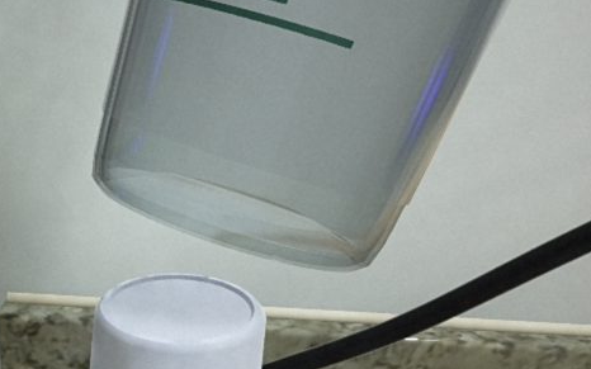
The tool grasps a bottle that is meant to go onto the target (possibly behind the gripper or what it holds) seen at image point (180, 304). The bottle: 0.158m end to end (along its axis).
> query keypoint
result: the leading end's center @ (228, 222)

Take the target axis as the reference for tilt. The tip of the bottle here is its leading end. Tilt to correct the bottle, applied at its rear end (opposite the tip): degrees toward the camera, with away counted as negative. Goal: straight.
10°

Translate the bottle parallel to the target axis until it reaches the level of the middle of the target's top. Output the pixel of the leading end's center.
(218, 294)

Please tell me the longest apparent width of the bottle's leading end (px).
292

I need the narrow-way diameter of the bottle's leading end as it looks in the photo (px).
45

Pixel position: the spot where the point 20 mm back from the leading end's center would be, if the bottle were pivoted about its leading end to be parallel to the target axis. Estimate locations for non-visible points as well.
(243, 102)

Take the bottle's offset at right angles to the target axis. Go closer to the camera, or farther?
Closer.

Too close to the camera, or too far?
Too far.

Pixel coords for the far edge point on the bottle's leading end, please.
(222, 200)

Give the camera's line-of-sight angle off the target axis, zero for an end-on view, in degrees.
65

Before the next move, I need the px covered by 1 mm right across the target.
5.1

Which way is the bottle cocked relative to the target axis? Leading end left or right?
left

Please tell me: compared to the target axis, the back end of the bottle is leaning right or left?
right
